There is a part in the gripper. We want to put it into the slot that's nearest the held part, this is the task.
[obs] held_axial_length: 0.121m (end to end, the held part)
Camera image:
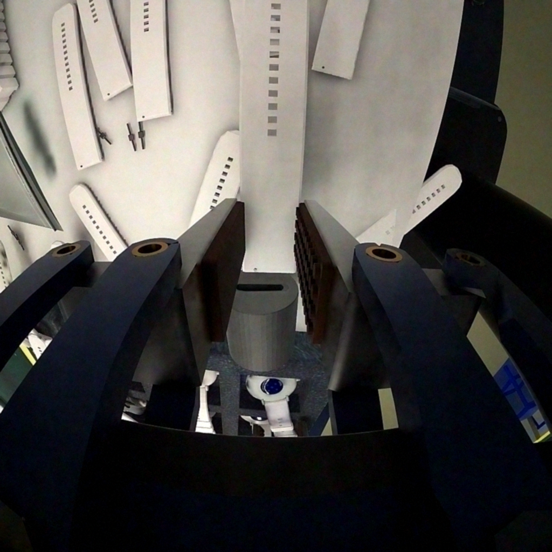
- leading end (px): (269, 271)
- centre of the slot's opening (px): (259, 287)
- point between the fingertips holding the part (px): (269, 229)
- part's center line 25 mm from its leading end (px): (270, 214)
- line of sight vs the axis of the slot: 53°
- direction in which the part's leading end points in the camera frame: [-0.03, 0.82, 0.57]
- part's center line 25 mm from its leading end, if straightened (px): (269, 214)
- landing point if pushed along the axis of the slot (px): (269, 300)
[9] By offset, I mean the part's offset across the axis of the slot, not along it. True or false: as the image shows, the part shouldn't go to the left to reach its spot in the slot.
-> False
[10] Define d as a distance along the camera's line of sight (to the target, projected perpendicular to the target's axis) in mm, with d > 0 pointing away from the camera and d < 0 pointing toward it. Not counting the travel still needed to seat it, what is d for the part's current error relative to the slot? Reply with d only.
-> -9.9
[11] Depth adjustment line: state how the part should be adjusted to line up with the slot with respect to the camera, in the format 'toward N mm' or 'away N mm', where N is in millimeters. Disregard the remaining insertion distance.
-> away 9.9 mm
